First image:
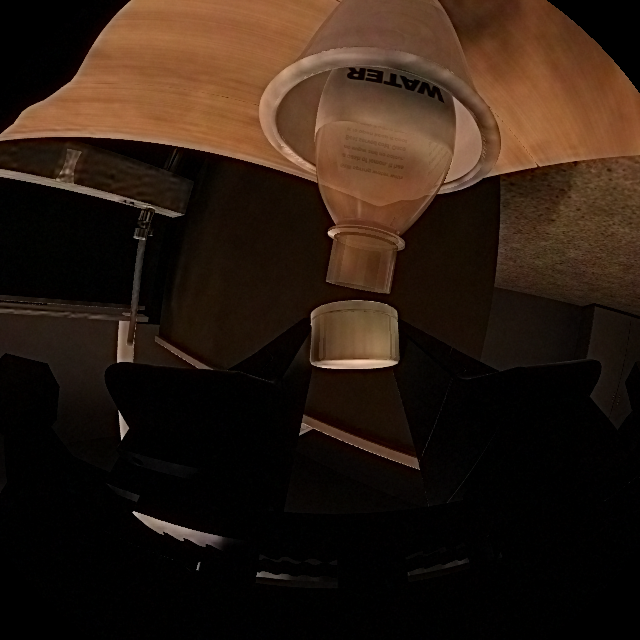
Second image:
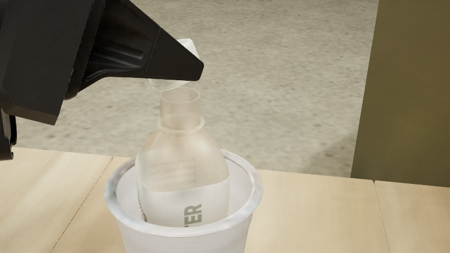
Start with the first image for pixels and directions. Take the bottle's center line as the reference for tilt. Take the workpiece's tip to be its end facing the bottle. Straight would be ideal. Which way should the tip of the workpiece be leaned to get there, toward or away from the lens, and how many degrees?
Toward the lens, 19°
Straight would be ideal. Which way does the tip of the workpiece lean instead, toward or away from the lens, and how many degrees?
Away from the lens, 19°
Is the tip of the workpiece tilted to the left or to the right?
The tip is tilted to the left.
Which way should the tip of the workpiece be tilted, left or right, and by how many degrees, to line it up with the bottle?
Right, 12 degrees
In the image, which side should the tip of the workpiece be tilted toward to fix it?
Right
